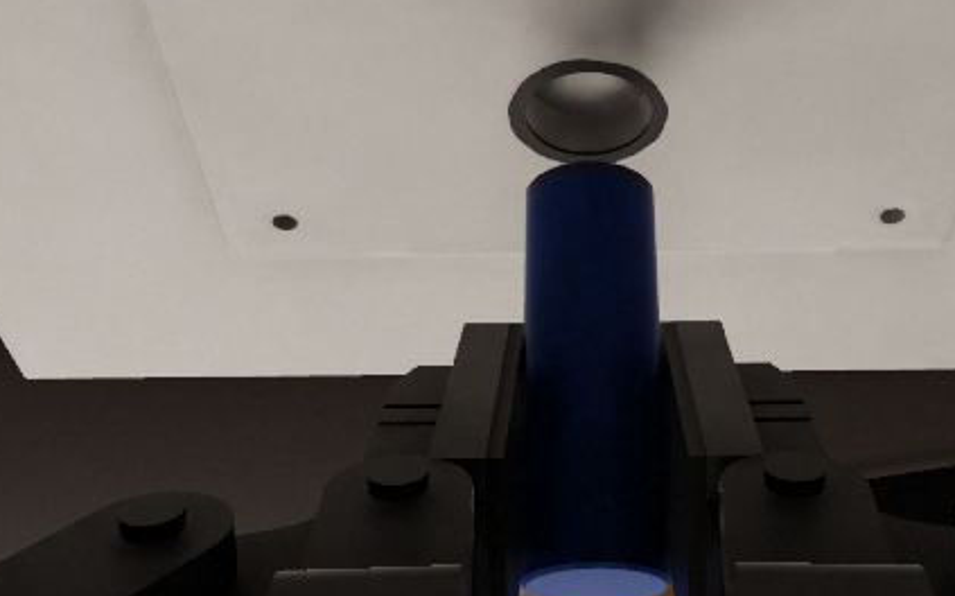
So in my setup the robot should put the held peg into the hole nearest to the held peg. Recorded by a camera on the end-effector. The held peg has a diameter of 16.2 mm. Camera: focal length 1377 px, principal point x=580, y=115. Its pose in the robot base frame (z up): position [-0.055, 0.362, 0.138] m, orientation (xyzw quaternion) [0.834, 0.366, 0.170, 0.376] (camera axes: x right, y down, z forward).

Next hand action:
Tilt the held peg's rear end 8° to the near side, pivoting on its leading end. Move the held peg 3.1 mm to the far side. Then guide it straight in.
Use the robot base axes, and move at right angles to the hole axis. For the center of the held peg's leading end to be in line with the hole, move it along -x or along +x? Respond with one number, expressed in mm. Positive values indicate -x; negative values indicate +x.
-2.3
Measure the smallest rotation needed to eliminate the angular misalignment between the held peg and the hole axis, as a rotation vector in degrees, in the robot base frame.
[-5, -6, 0]
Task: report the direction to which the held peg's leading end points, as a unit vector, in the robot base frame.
[-0.10, 0.09, -0.99]
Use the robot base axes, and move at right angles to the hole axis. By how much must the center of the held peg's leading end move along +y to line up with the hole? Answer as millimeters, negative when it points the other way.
-2.0
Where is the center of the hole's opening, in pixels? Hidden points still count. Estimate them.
x=588, y=115
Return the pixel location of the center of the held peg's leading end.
x=589, y=192
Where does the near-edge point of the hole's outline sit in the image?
x=587, y=71
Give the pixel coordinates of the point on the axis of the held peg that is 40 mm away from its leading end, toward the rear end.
x=594, y=505
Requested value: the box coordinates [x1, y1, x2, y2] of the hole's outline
[525, 72, 651, 155]
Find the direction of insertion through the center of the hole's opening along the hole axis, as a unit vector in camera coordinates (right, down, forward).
[-0.01, -0.75, 0.66]
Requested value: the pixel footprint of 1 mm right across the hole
7.4
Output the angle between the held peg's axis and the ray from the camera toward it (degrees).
60°
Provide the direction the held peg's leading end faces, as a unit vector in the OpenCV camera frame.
[-0.01, -0.83, 0.55]
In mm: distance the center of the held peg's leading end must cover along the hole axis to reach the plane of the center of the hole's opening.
15.6 mm
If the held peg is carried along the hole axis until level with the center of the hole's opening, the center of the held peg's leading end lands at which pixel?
x=588, y=100
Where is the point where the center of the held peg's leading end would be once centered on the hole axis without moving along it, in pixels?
x=589, y=206
